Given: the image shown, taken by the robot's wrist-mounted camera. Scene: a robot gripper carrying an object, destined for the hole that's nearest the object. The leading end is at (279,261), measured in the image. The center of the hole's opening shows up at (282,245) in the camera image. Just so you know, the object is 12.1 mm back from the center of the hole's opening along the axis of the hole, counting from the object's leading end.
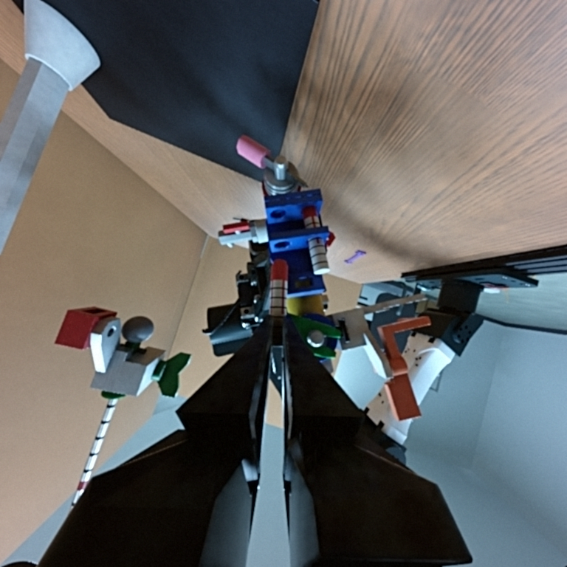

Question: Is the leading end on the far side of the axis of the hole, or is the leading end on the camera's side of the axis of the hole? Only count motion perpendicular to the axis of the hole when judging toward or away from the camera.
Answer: camera's side

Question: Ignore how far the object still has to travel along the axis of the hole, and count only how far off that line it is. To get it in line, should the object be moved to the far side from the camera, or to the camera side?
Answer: To the far side from the camera, 6.3 mm.

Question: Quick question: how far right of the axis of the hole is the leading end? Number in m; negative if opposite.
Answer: -0.0031

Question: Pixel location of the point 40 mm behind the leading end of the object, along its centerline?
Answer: (277,333)

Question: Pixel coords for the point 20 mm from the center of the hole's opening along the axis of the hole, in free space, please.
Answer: (287,276)

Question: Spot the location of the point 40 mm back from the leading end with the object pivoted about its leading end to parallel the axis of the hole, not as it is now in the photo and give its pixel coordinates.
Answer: (291,333)

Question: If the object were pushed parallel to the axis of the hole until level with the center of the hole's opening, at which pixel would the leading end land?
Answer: (276,241)

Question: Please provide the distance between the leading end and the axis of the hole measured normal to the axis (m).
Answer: 0.0070 m
